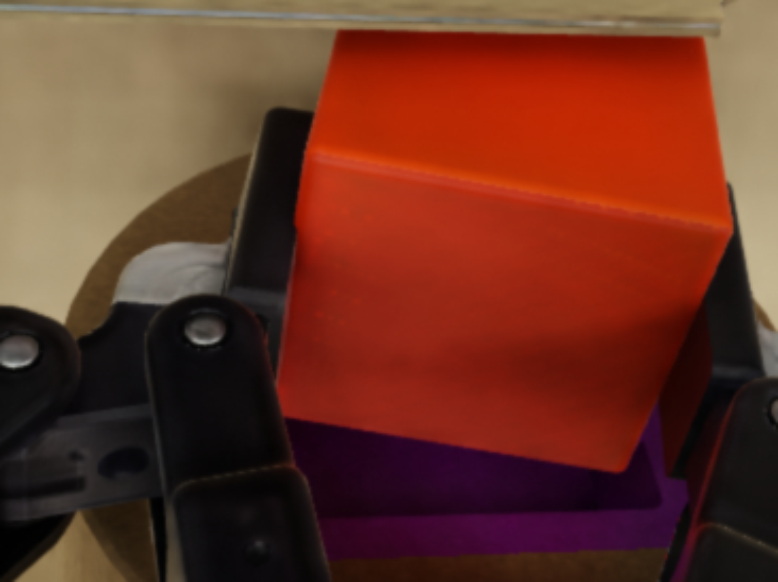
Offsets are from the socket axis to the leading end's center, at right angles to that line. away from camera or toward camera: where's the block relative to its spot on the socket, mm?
away from camera, 5 mm
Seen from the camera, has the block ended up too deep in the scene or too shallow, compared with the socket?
Too deep
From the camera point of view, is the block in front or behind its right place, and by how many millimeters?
Behind, 5 mm
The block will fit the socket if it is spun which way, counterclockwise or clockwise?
counterclockwise
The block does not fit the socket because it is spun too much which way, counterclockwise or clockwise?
clockwise
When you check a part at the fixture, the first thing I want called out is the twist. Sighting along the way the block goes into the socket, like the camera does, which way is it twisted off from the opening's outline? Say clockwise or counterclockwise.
clockwise
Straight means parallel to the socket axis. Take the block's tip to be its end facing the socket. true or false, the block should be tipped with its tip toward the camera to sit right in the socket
true
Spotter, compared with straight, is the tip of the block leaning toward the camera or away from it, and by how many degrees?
Away from the camera, 3°
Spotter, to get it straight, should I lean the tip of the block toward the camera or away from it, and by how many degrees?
Toward the camera, 3°
